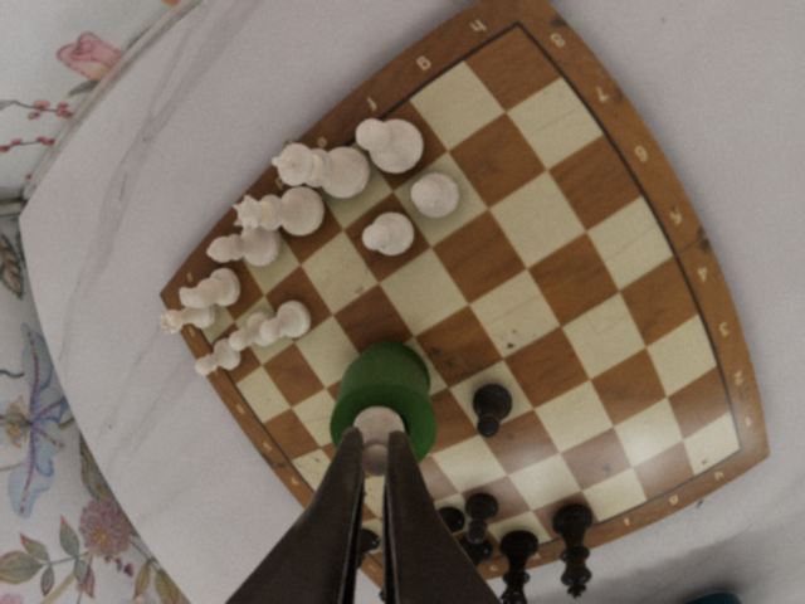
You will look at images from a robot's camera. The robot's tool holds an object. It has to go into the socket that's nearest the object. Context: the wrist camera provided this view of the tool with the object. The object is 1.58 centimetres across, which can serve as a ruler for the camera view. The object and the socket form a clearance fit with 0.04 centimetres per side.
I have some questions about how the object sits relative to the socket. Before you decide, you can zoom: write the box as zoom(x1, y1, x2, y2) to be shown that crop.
zoom(310, 380, 440, 510)
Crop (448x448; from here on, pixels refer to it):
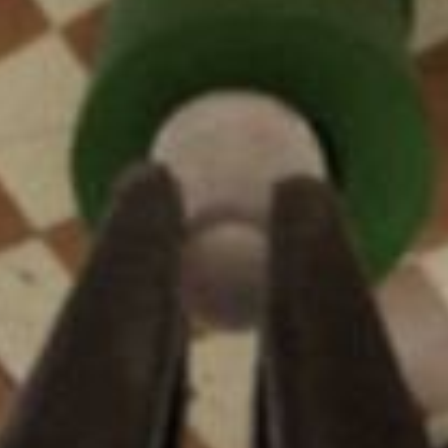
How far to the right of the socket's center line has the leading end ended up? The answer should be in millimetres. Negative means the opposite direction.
-1.5
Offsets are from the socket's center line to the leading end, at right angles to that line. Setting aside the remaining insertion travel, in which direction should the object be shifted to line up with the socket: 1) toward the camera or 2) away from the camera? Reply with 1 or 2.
2
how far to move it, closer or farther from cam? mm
farther, 1.7 mm
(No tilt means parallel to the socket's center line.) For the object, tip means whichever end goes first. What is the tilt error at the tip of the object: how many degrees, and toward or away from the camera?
3.7° away from the camera
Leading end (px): (237,169)
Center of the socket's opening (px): (253,180)
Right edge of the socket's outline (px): (344,181)
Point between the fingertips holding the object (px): (235,214)
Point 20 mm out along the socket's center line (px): (253,306)
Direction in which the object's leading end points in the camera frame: [-0.04, -0.12, 0.99]
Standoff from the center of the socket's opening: 1.0 mm
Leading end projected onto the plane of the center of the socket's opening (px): (237,163)
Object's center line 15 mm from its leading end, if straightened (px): (234,260)
